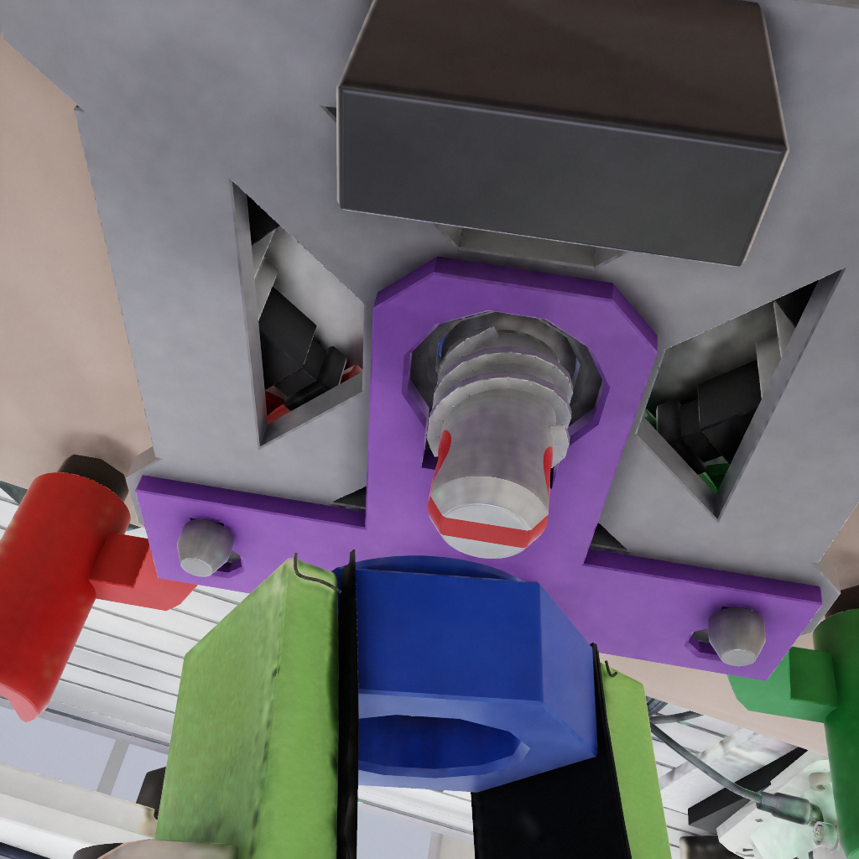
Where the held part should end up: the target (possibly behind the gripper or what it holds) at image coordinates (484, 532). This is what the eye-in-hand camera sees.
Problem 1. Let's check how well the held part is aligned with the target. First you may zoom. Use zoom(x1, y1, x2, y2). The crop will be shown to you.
zoom(150, 320, 620, 790)
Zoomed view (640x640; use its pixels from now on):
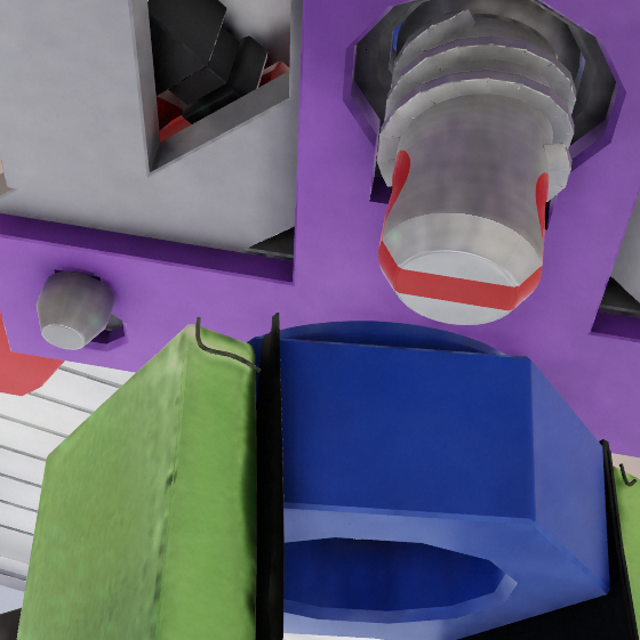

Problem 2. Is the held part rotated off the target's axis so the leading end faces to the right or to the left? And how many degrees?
Left, 7°

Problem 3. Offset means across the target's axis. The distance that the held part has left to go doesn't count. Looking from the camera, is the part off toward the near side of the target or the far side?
Near side

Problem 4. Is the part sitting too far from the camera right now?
No

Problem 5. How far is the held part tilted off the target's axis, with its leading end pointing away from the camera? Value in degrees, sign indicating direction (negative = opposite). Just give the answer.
-8

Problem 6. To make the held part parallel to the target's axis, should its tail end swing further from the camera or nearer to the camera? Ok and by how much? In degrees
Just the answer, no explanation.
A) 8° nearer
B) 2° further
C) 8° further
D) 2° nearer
A
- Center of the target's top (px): (455, 289)
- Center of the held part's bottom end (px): (372, 389)
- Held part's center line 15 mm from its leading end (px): (365, 571)
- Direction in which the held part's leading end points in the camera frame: [0.04, -0.83, 0.56]
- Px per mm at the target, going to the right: 10.5
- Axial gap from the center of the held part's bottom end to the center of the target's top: 16.9 mm
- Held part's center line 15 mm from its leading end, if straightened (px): (342, 559)
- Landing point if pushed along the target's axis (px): (400, 231)
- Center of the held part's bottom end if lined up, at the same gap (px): (434, 445)
